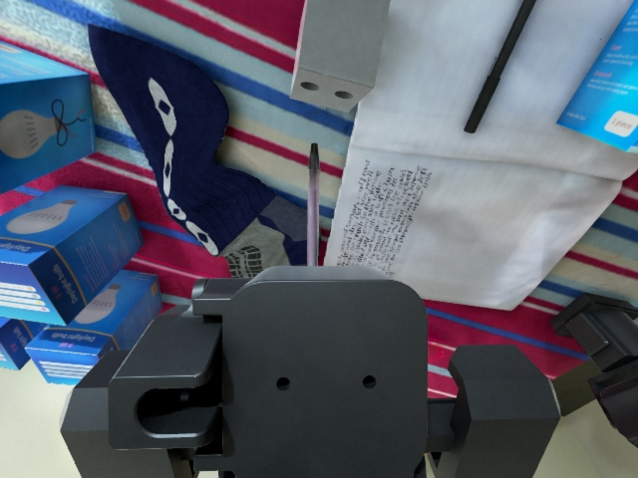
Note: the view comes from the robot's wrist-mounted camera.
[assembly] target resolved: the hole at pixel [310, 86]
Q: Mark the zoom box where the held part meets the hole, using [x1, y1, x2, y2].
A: [230, 40, 410, 220]
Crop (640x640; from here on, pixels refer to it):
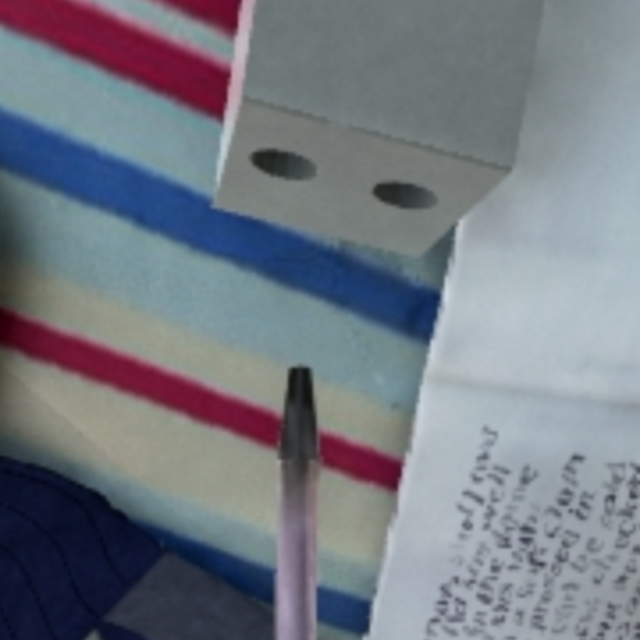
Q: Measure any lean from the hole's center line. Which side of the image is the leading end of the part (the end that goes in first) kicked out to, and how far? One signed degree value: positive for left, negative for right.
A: 9°
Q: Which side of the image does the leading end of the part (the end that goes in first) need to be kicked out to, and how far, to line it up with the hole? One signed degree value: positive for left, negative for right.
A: -9°
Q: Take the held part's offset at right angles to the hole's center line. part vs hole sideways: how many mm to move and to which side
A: 8 mm, left
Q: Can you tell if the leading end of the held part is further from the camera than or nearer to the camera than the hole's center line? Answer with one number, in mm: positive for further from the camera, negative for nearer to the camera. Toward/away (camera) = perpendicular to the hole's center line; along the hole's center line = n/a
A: 6
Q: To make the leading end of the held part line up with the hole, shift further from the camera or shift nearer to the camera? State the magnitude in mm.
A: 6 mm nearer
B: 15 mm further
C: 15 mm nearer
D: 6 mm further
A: A
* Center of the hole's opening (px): (284, 165)
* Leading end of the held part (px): (300, 362)
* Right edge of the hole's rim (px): (319, 172)
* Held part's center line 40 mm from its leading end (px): (296, 587)
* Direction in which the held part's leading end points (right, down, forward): [0.02, -0.98, -0.20]
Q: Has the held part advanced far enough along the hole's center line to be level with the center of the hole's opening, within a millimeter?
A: No
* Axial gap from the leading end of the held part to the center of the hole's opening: 29 mm
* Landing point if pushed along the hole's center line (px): (328, 188)
